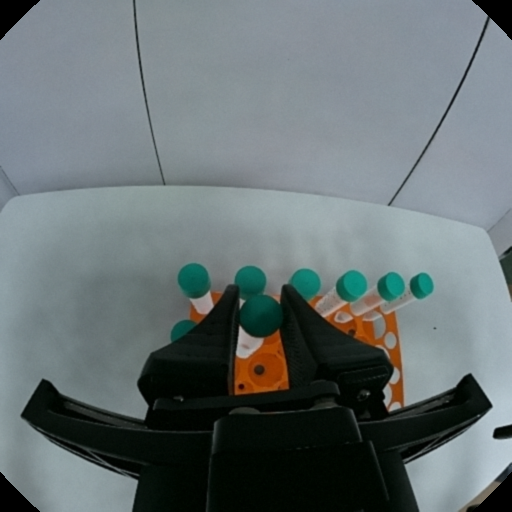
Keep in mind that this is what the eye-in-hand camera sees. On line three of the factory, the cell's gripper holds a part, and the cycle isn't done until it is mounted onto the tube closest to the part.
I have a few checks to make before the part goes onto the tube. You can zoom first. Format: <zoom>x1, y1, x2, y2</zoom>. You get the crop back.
<zoom>210, 260, 320, 370</zoom>
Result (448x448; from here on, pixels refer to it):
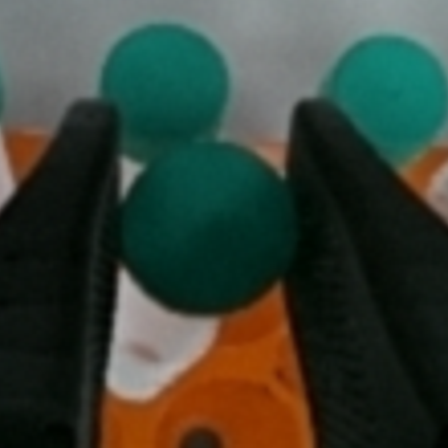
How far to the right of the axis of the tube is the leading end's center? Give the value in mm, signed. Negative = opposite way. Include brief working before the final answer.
Leading end at (204, 232), tube at (161, 312)
Gap along the axis ≈ 21.2 mm
Pushed straight on, it lands at (187, 265)
Its miss has a component of 26.4 px right
Scale that way ≈ 7.04 px/mm
Offset = 26.4 / 7.04 = 3.8 mm
=> +3.8
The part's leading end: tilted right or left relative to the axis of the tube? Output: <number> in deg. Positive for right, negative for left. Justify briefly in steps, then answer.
Leading end at (204, 232)
10 mm back along its center line: (209, 227)
If it were straight, that would be at (215, 212)
The difference has a component of 5.6 px left
At about 8.92 px/mm, that's 5.6 / 8.92 = 0.6 mm
Its top leans asin(0.6 / 10) = 3° that way, so its leading end points right
=> +3
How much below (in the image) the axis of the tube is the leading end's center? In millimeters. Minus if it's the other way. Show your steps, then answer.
Leading end at (204, 232), tube at (161, 312)
Gap along the axis ≈ 21.2 mm
Pushed straight on, it lands at (187, 265)
Its miss has a component of 48.3 px toward the top of the picture
Scale that way ≈ 6.85 px/mm
Offset = 48.3 / 6.85 = 7.1 mm
=> -7.1
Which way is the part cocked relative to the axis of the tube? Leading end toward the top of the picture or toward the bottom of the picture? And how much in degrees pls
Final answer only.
Up, 10°
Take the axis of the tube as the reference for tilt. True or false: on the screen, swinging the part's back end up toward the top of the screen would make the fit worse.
False
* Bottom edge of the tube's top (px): (160, 370)
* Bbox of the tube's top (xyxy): [102, 257, 218, 370]
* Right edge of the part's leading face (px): (292, 232)
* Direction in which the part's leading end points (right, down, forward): [-0.03, 0.31, 0.95]
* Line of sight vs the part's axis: 4°
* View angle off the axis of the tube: 9°
